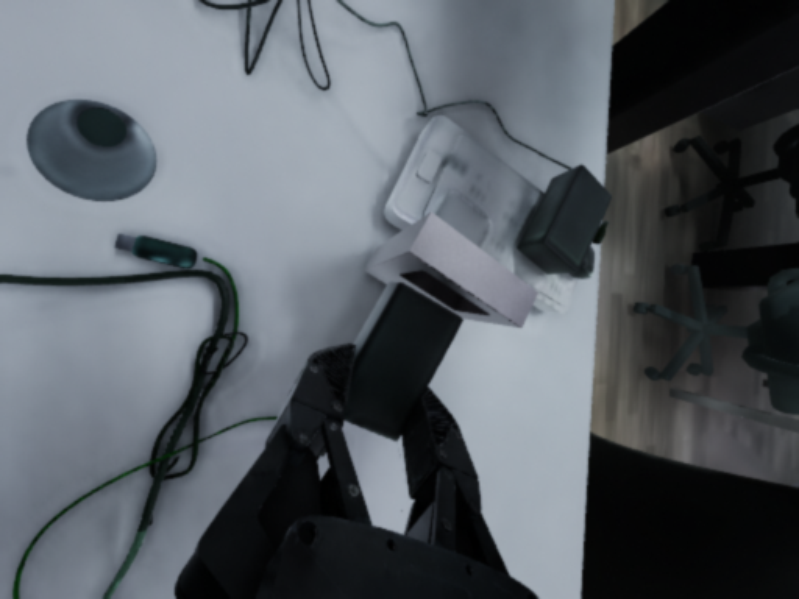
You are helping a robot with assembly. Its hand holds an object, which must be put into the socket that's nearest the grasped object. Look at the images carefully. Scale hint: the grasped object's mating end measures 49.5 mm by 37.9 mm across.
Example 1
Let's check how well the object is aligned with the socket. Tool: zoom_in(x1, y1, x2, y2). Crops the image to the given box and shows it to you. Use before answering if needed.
zoom_in(300, 200, 580, 480)
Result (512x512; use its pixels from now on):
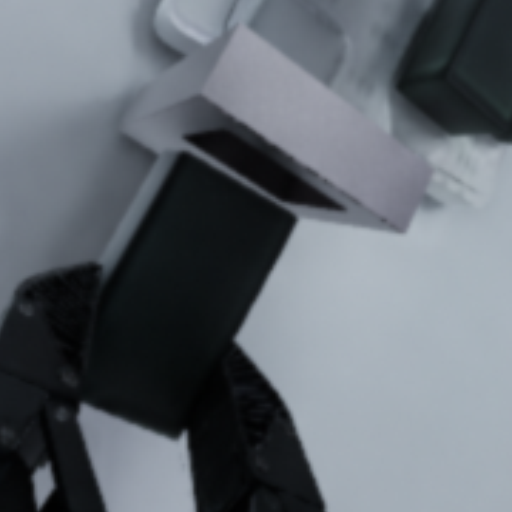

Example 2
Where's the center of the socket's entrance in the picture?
[260, 171]

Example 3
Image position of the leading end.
[228, 178]

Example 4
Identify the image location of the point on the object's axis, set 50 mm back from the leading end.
[162, 297]

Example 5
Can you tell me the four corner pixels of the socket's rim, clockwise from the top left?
[179, 136], [224, 127], [352, 212], [285, 204]

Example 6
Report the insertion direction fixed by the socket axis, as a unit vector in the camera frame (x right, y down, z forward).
[0.48, -0.87, 0.14]

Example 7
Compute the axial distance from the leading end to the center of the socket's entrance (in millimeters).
7.1 mm

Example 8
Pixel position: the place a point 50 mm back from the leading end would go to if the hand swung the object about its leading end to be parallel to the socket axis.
[163, 300]

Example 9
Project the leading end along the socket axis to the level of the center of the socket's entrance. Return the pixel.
[237, 162]

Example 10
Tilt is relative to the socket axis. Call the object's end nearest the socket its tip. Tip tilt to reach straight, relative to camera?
6° away from the camera.

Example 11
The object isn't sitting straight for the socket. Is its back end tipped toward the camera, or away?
Away

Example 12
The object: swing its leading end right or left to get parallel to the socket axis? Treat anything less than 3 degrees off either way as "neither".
neither

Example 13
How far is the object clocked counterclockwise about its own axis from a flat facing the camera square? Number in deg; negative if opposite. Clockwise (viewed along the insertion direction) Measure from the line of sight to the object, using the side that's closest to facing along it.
-16

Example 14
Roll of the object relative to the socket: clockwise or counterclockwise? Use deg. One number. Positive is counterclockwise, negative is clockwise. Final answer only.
6

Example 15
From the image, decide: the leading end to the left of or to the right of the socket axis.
left

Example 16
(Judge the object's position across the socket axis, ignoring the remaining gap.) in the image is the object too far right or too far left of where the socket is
too far left

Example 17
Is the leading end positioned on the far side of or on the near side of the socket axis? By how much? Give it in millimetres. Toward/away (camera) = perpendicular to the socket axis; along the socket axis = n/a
Can't tell exactly from this view: somewhere between 9.0 mm to the near side and 10.0 mm to the far side. I'd look again from closer, or from another side.
